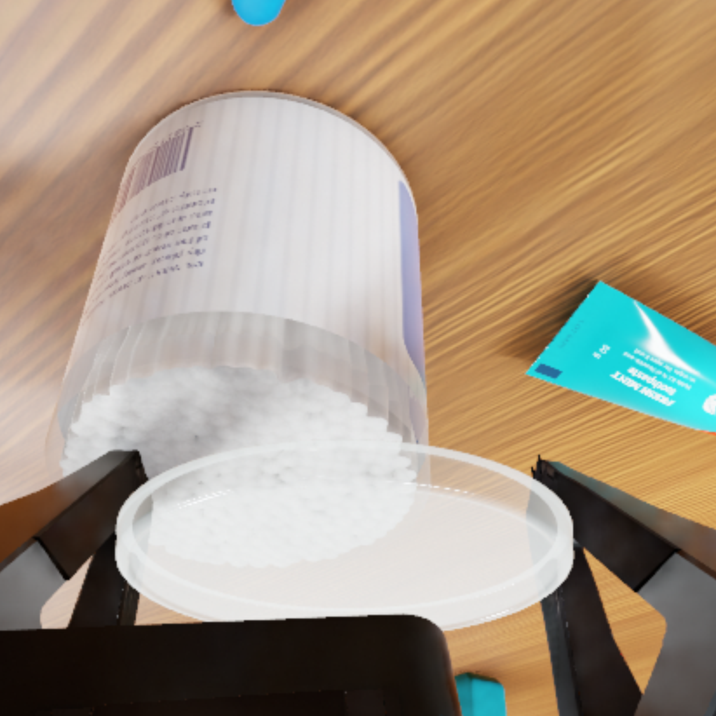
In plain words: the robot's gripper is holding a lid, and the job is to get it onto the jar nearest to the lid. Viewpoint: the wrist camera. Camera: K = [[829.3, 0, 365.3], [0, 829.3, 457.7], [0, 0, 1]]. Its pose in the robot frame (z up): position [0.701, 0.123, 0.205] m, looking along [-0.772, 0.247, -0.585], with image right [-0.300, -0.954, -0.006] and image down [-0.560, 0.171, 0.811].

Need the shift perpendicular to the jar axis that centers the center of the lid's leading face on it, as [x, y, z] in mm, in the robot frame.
[0.8, 22.0, 0.0]

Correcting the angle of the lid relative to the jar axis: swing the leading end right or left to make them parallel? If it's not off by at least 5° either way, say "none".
none

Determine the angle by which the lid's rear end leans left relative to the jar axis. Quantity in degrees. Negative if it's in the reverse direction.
-1.4

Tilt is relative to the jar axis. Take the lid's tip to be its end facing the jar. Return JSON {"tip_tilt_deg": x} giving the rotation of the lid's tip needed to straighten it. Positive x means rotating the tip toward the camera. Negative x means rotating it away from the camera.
{"tip_tilt_deg": -8.1}

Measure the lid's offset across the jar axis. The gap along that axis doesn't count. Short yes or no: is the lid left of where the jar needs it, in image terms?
No

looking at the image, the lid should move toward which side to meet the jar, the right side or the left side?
the left side

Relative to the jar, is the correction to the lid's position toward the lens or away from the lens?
Away from the lens

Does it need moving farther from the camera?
Yes.

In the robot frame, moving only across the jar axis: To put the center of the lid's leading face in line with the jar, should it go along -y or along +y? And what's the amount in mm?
+y, 22.0 mm

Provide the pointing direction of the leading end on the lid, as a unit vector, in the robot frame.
[0.14, -0.03, -0.99]

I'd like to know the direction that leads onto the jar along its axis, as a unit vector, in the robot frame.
[0.00, 0.00, -1.00]

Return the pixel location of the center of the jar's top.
(242, 485)

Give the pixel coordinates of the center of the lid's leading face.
(346, 545)

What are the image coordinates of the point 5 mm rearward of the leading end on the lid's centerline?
(345, 571)

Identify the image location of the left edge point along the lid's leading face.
(119, 537)

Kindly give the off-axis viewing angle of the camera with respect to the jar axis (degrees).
56.6°

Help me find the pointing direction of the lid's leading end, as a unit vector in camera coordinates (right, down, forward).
[0.00, -0.89, 0.46]

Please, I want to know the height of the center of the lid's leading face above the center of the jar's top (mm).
16.9 mm

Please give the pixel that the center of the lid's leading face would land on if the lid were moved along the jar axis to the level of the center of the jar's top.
(347, 469)

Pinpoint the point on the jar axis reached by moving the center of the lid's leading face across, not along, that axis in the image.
(233, 560)

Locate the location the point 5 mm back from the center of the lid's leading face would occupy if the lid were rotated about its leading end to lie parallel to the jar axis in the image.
(345, 569)
